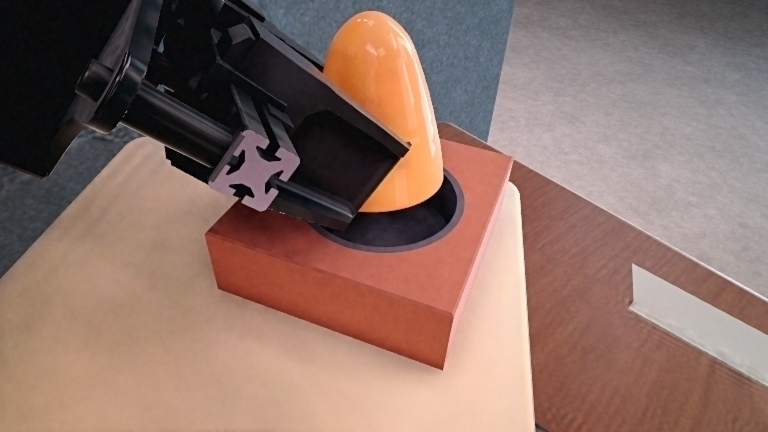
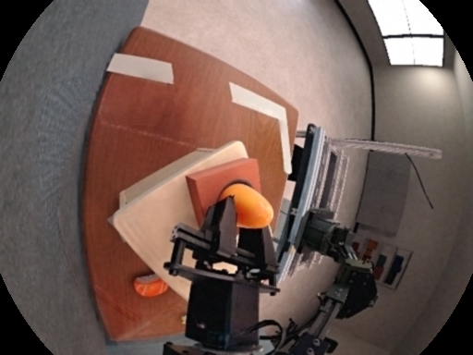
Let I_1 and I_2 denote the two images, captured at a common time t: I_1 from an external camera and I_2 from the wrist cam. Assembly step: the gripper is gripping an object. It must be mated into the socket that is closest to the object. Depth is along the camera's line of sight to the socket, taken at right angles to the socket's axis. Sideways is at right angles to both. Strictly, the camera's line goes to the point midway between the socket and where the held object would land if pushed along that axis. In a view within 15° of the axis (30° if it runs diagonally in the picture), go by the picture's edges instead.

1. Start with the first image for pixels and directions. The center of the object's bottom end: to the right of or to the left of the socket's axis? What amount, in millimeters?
2 mm left
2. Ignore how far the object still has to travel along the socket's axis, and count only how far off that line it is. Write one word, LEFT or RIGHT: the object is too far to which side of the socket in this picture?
LEFT
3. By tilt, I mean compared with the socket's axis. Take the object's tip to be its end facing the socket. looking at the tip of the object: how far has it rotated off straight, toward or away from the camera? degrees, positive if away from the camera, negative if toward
-8°
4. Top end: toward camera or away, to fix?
toward
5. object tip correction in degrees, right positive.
-4
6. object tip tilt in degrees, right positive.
4
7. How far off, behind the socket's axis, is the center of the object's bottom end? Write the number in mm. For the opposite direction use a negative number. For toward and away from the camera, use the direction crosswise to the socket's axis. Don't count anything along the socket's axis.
+3
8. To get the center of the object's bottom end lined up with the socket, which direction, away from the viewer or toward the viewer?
Toward
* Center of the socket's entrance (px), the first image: (381, 194)
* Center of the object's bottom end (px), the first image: (376, 181)
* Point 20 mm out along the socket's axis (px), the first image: (384, 132)
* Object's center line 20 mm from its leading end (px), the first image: (373, 113)
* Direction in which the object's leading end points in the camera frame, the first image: [0.02, 0.84, 0.55]
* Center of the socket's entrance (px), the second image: (237, 203)
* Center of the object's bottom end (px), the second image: (236, 203)
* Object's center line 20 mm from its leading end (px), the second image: (248, 209)
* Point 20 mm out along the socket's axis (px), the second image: (252, 210)
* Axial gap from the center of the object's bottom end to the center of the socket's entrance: 2 mm
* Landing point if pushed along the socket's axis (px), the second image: (235, 203)
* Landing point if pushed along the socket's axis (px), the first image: (376, 187)
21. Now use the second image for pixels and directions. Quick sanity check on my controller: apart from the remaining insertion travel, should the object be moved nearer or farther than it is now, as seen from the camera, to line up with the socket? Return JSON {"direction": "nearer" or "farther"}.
{"direction": "farther"}
